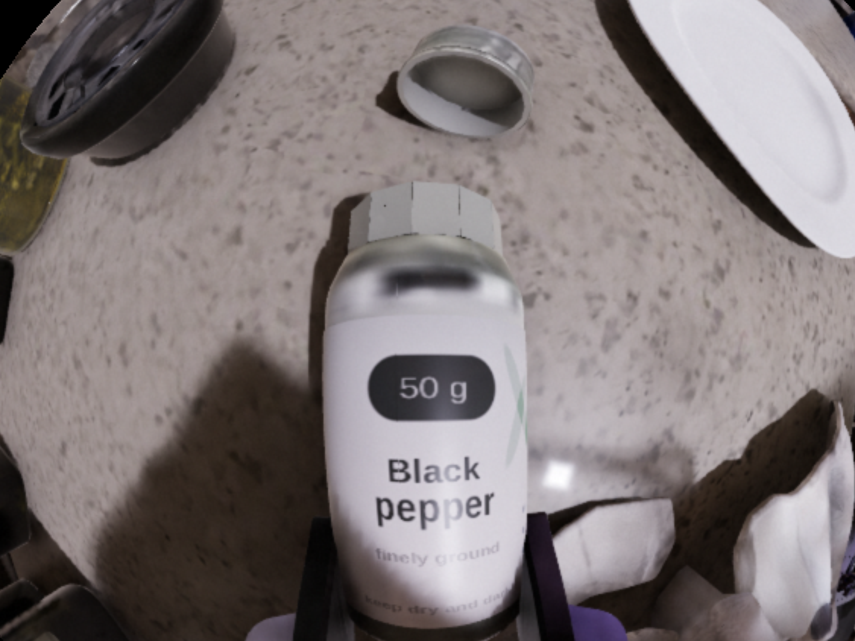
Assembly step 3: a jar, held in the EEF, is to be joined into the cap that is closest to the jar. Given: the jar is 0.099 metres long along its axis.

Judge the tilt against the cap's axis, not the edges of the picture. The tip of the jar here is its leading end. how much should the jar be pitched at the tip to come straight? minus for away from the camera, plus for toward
+7.1°
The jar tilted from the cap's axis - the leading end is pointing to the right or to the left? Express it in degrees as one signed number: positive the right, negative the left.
-13.5
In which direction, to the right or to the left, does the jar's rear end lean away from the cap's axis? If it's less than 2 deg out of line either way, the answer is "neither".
right
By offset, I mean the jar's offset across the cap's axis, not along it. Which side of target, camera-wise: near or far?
Near.
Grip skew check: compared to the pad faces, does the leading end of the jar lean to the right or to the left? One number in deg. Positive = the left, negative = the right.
0.0
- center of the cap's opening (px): (462, 99)
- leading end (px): (424, 222)
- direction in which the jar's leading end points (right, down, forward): [-0.02, -0.99, 0.13]
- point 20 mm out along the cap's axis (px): (447, 146)
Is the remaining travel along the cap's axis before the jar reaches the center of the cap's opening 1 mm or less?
no
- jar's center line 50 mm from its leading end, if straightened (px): (374, 422)
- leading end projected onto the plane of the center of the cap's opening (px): (466, 90)
